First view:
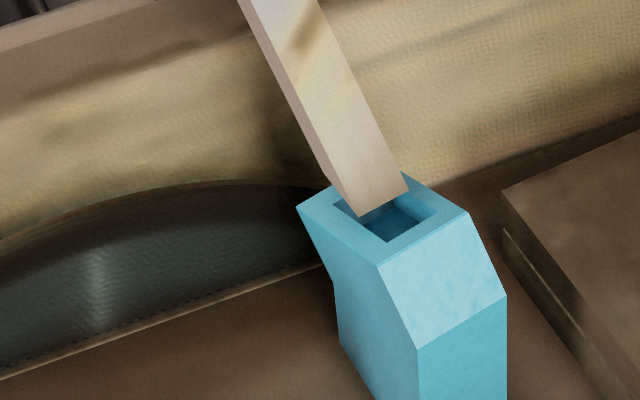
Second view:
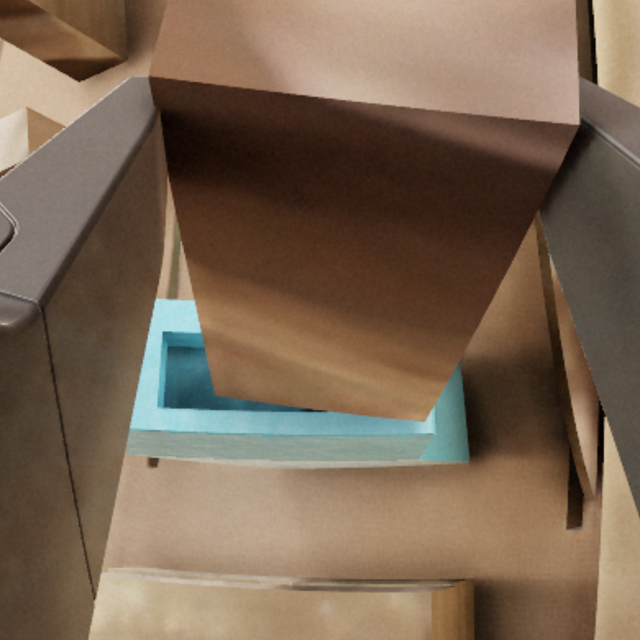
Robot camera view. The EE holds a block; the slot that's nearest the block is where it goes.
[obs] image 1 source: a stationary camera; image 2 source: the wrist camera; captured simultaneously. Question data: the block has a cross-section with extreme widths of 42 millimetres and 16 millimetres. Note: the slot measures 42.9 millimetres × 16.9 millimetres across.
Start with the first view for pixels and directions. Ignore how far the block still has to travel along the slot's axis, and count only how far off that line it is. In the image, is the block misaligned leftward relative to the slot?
Yes
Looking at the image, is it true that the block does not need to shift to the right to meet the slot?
No
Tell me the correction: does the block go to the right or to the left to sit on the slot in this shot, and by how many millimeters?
To the right, 1.6 millimeters
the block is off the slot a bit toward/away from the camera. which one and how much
away, 12.4 mm
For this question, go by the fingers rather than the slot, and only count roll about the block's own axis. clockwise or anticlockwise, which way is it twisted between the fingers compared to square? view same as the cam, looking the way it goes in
clockwise
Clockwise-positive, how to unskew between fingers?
-10°
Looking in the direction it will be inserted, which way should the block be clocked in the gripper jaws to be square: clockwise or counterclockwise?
Counterclockwise
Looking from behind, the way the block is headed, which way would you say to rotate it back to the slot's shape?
Counterclockwise.
